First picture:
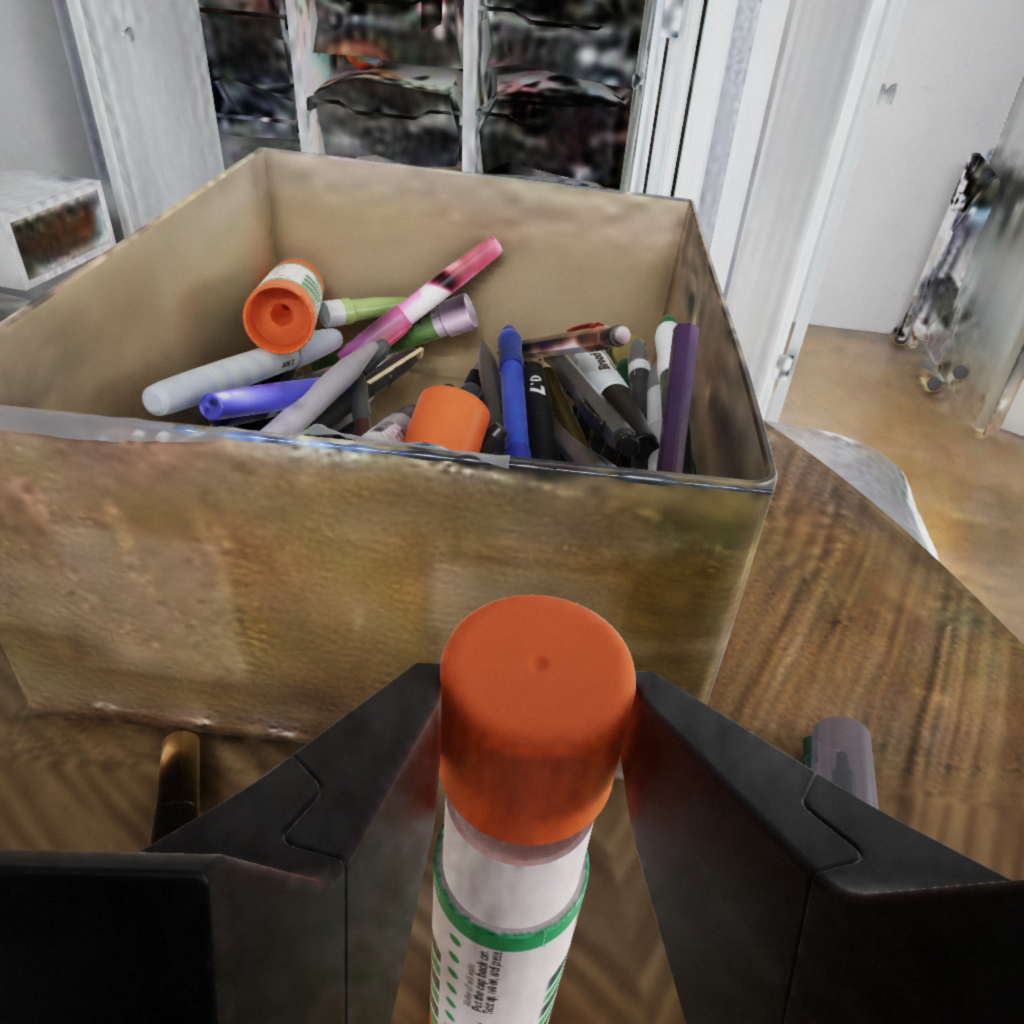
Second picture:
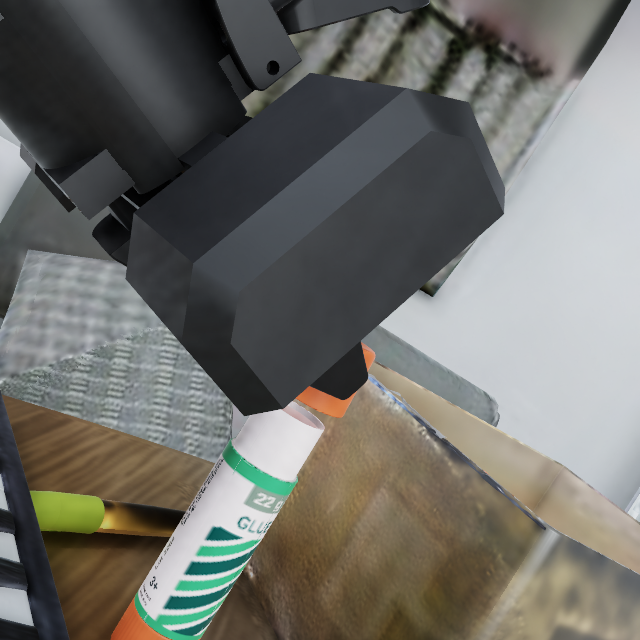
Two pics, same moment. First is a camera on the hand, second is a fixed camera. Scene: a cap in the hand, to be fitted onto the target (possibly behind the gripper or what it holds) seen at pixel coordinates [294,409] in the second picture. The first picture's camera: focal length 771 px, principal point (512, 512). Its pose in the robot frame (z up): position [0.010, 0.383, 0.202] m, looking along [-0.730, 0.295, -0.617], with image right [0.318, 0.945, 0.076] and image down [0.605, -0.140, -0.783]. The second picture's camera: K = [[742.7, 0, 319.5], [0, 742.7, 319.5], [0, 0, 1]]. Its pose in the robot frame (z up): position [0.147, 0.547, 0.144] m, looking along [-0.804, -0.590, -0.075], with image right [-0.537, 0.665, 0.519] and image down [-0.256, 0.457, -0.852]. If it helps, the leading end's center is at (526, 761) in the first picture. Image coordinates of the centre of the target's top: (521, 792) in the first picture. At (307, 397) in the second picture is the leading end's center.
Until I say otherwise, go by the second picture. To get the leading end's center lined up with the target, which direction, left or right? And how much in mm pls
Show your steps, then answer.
Leading end at (307, 397), target at (294, 409)
Gap along the axis ≈ 5.6 mm
Pushed straight on, it lands at (298, 411)
Its miss has a component of 4.4 px right
Scale that way ≈ 3.09 px/mm
Offset = 4.4 / 3.09 = 1.4 mm
Answer: left, 1.4 mm
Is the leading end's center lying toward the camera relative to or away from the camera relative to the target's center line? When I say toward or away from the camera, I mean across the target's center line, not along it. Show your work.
The second picture: leading end at (307, 397), target at (294, 409)
The first picture: leading end at (526, 761), target at (521, 792)
Let g be the gap along the axis, d the offset away from the second picture's camera, and s the offset to the right in the second picture
s ≈ 1.4 mm
In the second picture it looks 5.6 mm out along the axis: 0.98 g + 0.19 d = 5.6
In the first picture it looks 0.0 mm across the axis (right is positive): -0.87 d + 0.49 s = 0.0
Solving: g = 5.6 mm, d = 0.8 mm
Answer: away
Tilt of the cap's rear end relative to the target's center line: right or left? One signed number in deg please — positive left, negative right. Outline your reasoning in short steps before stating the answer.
Leading end at (307, 397)
10 mm back along its center line: (322, 370)
If it were straight, that would be at (323, 371)
The difference has a component of 1.2 px left
At about 3.11 px/mm, that's 1.2 / 3.11 = 0.4 mm
Its rear end leans asin(0.4 / 10) = 2° that way, so its leading end points right
Answer: 2
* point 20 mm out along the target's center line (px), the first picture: (534, 709)
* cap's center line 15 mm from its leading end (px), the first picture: (534, 699)
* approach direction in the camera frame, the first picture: [-0.08, 0.78, 0.62]
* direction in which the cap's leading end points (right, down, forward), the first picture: [-0.06, 0.76, 0.64]
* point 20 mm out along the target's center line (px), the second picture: (326, 357)
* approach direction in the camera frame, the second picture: [-0.52, 0.85, 0.08]
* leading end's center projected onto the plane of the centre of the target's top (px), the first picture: (523, 782)
